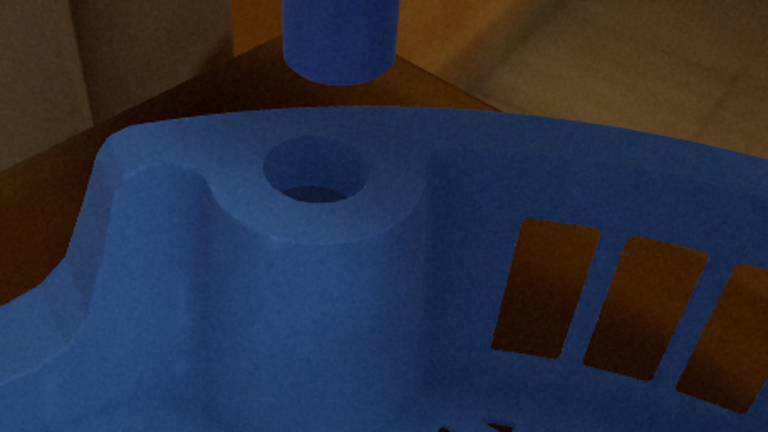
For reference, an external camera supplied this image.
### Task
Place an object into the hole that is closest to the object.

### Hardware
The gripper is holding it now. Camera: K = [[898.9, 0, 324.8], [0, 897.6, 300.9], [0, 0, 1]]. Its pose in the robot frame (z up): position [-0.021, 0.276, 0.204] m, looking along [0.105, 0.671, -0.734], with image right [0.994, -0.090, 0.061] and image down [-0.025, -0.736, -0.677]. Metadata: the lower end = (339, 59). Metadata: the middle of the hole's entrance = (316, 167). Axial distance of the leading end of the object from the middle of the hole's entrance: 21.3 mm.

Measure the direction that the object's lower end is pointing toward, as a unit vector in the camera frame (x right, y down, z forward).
[-0.02, 0.71, 0.70]
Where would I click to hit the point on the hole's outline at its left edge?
(263, 163)
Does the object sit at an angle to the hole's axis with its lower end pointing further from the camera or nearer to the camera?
Nearer
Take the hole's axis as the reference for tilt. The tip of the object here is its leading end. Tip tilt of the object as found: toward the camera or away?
As found, the tip is tilted 3° toward the camera.
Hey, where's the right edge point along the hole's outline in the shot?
(369, 171)
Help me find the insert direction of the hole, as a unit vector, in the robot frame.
[0.00, 0.00, -1.00]
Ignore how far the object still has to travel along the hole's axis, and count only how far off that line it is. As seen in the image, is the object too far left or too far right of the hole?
Too far right
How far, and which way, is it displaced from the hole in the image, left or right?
3 mm right
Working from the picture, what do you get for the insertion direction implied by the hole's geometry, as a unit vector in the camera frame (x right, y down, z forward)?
[-0.06, 0.68, 0.73]
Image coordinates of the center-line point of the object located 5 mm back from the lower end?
(340, 30)
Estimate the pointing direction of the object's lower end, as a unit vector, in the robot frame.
[0.04, -0.05, -1.00]
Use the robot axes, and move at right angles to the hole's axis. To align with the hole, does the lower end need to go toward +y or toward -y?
-y
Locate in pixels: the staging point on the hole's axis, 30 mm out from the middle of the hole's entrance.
(326, 13)
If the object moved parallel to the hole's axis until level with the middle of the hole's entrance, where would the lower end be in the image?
(330, 164)
